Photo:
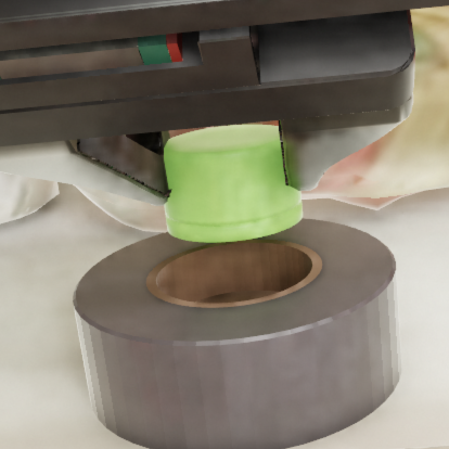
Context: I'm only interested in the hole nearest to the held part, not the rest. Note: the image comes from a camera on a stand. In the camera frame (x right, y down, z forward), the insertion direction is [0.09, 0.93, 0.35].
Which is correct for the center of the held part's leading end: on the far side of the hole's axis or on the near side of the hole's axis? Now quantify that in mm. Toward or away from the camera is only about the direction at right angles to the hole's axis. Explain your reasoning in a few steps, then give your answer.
Leading end at (235, 222), hole at (234, 270)
Gap along the axis ≈ 4.7 mm
Pushed straight in, it lands at (237, 243)
Its miss has a component of 27.1 px to the far side
Scale that way ≈ 1.69 px/mm
Offset = 27.1 / 1.69 = 16.0 mm
=> Far side, 16.0 mm
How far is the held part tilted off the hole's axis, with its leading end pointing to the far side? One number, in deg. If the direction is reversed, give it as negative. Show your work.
Leading end at (235, 222)
10 mm back along its center line: (230, 178)
If it were straight, that would be at (230, 179)
The difference has a component of 0.6 px to the far side
At about 1.34 px/mm, that's 0.6 / 1.34 = 0.4 mm
Its rear end leans asin(0.4 / 10) = 2° that way, so its leading end points to the near side
=> -2
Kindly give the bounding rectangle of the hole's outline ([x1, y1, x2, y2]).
[155, 242, 311, 303]
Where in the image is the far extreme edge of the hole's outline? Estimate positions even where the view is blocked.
(231, 243)
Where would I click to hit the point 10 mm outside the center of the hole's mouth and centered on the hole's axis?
(228, 224)
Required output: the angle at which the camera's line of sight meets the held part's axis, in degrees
73 degrees
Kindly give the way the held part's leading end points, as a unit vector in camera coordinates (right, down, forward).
[0.10, 0.95, 0.30]
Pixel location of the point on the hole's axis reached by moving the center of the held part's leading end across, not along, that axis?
(231, 249)
